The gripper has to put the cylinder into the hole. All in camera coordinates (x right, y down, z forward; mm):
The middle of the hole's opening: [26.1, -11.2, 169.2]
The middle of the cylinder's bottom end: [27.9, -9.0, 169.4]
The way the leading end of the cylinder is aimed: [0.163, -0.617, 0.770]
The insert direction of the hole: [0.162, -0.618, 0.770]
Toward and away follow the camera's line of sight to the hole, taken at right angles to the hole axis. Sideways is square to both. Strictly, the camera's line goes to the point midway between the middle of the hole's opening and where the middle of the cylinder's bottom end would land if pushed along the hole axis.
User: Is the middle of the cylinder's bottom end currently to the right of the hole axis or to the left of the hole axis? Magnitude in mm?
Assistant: 2 mm right
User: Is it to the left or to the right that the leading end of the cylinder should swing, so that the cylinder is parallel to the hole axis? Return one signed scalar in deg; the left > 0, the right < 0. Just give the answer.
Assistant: 0
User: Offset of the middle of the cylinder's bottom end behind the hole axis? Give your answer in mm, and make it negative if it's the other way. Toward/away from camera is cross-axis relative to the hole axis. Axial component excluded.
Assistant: 2
